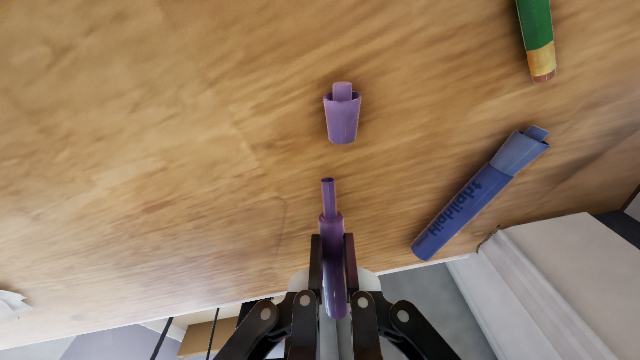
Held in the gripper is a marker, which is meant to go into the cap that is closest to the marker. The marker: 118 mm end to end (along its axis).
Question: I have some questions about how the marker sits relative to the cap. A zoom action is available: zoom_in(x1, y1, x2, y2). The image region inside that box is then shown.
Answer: zoom_in(250, 130, 390, 270)
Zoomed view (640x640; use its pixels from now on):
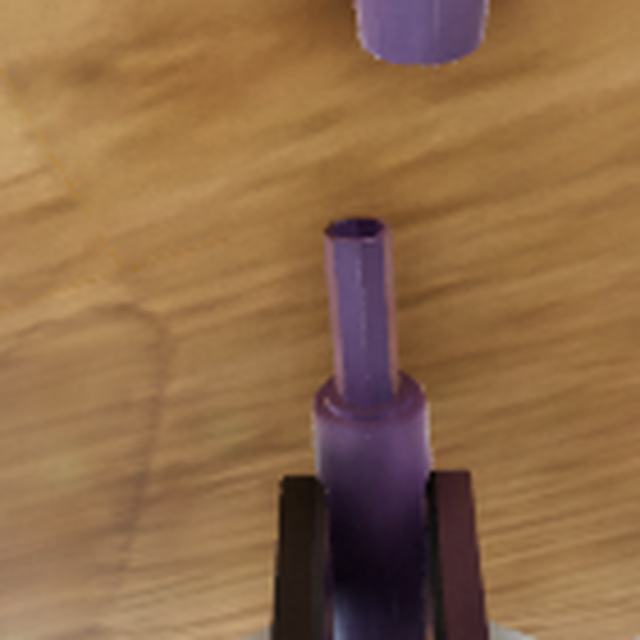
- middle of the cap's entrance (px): (421,37)
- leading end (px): (357,229)
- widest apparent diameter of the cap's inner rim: 112 px
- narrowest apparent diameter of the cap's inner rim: 51 px
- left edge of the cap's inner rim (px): (365,39)
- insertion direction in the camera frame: [-0.07, -0.79, -0.61]
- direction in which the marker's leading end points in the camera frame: [-0.08, -0.91, -0.41]

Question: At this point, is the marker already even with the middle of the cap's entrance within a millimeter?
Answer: no
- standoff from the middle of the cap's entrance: 25 mm
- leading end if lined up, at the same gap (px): (422,202)
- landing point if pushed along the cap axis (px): (348,61)

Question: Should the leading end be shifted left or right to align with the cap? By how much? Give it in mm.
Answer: right, 9 mm

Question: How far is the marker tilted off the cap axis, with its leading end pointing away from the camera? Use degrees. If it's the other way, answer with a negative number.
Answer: 13.3

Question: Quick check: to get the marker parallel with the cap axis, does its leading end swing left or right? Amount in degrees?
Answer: right, 1.4 degrees

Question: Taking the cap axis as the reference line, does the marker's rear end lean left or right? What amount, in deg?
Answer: right, 1.4 degrees

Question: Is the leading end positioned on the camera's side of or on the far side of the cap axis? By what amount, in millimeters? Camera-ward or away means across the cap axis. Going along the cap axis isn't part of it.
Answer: camera's side, 6 mm
